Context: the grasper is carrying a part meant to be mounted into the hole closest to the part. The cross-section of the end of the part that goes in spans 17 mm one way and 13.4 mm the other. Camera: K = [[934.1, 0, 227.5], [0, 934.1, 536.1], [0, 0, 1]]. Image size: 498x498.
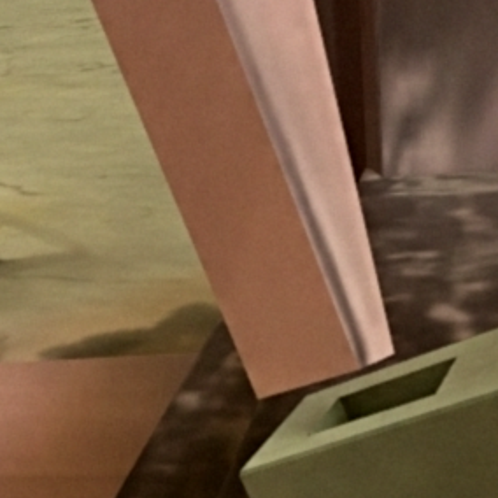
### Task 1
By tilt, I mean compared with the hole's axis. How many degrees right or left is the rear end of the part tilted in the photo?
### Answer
6° right.
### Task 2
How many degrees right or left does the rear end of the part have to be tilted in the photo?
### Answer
6° left.
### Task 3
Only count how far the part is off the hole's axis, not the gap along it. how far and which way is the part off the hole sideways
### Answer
6.0 mm left
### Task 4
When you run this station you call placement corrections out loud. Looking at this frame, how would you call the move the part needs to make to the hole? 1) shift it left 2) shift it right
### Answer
2
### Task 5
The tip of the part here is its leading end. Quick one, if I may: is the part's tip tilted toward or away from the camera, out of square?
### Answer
Toward
